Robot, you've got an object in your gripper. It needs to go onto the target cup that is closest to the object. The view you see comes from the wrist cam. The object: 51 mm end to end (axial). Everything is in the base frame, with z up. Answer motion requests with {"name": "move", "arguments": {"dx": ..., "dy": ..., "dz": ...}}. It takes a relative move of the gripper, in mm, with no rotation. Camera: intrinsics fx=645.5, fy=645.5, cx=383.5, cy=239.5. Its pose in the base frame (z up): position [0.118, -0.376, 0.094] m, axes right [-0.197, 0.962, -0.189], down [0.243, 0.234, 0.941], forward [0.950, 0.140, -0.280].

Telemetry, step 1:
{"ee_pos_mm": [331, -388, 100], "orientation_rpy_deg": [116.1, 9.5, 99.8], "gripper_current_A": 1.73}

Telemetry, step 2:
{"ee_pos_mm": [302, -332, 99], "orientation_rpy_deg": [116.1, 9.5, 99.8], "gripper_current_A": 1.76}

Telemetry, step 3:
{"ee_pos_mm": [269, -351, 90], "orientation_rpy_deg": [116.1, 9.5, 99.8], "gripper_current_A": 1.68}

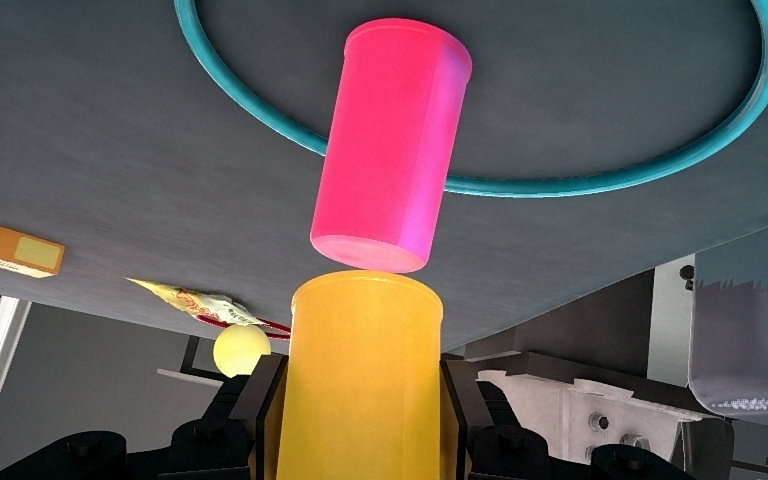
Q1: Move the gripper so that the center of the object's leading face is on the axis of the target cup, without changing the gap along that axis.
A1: {"name": "move", "arguments": {"dx": -11, "dy": -4, "dz": 0}}
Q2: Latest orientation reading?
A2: [116.1, 9.5, 99.8]
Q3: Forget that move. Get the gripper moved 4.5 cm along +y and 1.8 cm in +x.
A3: {"name": "move", "arguments": {"dx": 18, "dy": 45, "dz": 0}}
